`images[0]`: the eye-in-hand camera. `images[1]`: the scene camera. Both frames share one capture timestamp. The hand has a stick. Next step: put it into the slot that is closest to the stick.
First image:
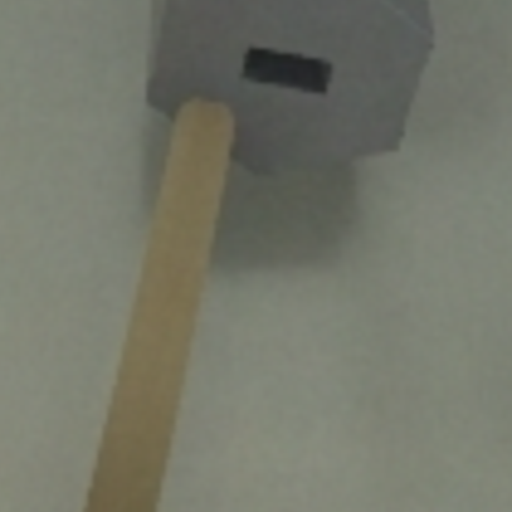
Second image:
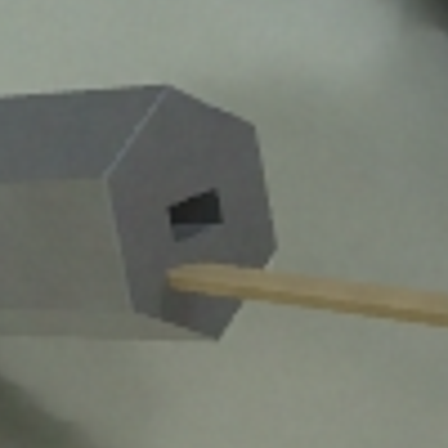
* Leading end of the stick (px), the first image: [209, 106]
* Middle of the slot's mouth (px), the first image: [287, 70]
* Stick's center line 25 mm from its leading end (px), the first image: [173, 274]
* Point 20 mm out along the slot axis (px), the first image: [292, 193]
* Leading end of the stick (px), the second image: [177, 273]
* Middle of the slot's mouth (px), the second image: [195, 215]
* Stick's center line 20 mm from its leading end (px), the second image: [310, 291]
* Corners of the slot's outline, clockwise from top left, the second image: [167, 206], [216, 187], [223, 223], [174, 243]
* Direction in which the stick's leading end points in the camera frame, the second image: [-0.68, -0.14, 0.72]
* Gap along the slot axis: 2 mm
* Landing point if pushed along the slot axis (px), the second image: [163, 273]
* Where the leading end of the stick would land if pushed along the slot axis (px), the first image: [209, 94]
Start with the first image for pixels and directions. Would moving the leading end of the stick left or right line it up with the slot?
Right
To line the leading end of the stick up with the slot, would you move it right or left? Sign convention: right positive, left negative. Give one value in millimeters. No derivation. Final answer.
8
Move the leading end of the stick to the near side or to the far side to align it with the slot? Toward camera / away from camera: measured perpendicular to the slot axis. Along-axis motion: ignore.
Near side
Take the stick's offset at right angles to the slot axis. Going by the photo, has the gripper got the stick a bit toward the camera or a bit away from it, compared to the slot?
A bit away from the camera, 3 mm.
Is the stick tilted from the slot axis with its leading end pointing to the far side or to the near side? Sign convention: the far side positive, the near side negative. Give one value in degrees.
-2
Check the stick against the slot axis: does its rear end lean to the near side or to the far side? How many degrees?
2 degrees to the far side
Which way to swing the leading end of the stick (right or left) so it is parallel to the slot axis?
Left
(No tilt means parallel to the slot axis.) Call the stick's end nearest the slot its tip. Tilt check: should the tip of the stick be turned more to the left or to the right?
left
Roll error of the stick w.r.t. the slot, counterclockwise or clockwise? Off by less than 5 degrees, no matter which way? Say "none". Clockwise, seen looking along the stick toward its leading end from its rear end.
none
